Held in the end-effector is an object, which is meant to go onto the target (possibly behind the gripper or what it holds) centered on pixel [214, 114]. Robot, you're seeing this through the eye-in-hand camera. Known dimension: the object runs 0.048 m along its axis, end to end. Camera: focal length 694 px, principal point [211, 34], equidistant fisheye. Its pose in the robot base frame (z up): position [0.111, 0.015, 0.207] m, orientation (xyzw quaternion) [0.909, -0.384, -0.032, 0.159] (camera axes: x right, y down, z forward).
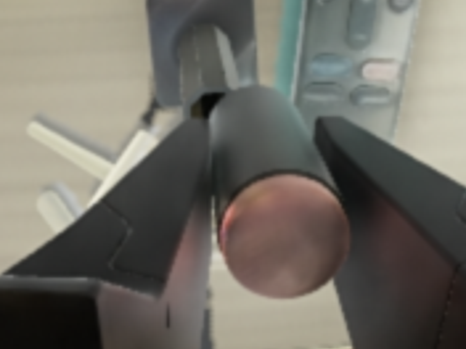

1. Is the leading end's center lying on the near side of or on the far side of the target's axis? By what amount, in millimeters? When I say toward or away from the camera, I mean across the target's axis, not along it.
near side, 1 mm

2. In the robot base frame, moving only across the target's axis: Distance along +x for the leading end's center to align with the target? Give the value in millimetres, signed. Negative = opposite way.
-6

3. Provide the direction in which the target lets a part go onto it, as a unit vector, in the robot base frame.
[0.00, 0.00, -1.00]

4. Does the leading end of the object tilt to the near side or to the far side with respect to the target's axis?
far side

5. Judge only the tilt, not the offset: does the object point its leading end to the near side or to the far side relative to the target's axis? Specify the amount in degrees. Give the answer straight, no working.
far side, 10°

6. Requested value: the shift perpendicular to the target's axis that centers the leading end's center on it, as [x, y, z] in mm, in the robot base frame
[-6.0, 3.2, 0.0]
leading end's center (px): [254, 130]
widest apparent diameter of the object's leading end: 95 px
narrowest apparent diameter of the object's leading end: 89 px
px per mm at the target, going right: 5.1
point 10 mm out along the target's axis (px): [218, 137]
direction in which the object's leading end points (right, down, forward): [-0.02, -0.16, 0.99]
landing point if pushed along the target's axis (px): [247, 104]
